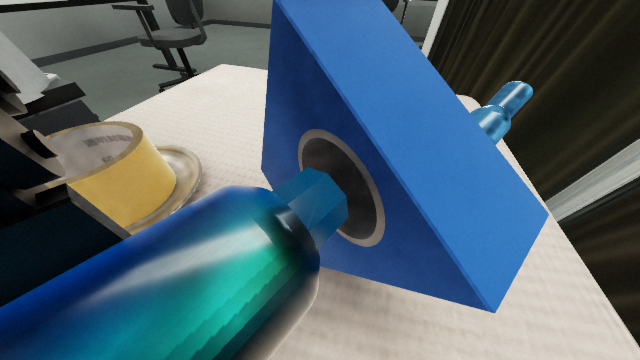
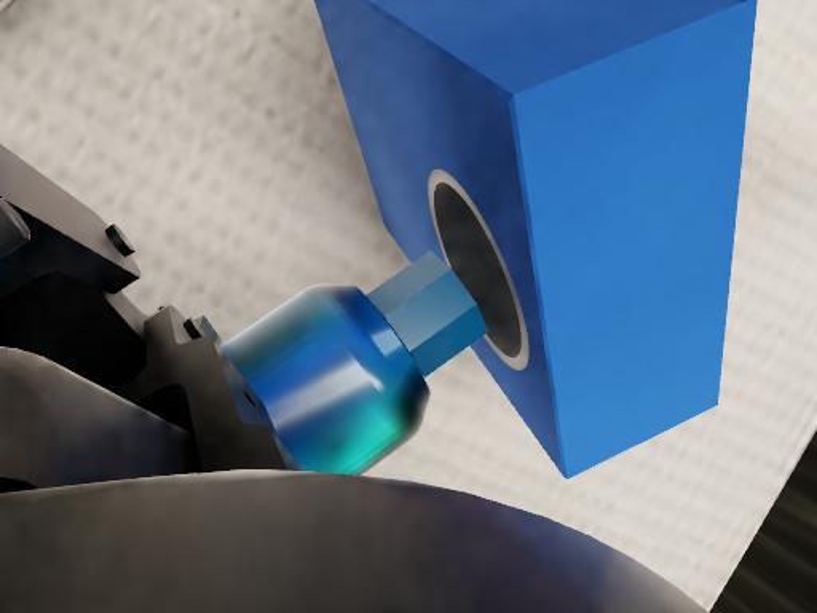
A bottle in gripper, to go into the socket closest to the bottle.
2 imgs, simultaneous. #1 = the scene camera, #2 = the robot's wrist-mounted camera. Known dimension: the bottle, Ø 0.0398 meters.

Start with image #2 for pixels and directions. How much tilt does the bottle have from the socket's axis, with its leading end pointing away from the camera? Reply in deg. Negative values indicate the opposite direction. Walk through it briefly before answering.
If it were straight, the bottle would be seen about 78° from end-on
It's seen about 78° from end-on
Its rear end leans 78 - 78 = 0°
Answer: 0
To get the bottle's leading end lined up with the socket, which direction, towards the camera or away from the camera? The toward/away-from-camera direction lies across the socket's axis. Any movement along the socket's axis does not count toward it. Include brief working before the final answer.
Image #2: leading end at (456, 293), socket at (474, 271)
Image #1: leading end at (322, 195), socket at (332, 190)
Let g be the gap along the axis, d the offset away from image #2's camera, and s the offset downward in image #2
s ≈ 3.0 mm
In image #2 it looks 5.7 mm out along the axis: 0.97 g + 0.24 d = 5.7
In image #1 it looks -0.2 mm across the axis (down is positive): 0.68 d + 0.73 s = -0.2
Solving: g = 6.7 mm, d = -3.5 mm
Answer: Away
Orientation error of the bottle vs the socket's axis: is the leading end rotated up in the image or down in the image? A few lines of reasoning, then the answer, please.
Leading end at (456, 293)
30 mm back along its center line: (346, 372)
If it were straight, that would be at (332, 348)
The difference has a component of 26.8 px down in the image
At about 4.6 px/mm, that's 26.8 / 4.6 = 5.8 mm
Its rear end leans asin(5.8 / 30) = 11° that way, so its leading end points up in the image
Answer: Up
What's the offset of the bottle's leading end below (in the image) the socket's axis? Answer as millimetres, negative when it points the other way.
3.0
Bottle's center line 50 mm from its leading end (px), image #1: (167, 325)
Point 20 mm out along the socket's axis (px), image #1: (288, 217)
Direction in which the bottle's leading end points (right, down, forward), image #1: [0.66, -0.50, 0.56]
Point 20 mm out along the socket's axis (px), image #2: (395, 306)
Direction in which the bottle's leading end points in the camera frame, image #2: [0.81, -0.57, 0.14]
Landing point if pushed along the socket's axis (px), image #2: (483, 281)
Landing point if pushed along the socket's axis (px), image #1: (337, 187)
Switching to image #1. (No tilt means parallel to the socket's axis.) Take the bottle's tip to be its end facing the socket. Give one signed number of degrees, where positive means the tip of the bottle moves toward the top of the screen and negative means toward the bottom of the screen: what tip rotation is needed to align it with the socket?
-8
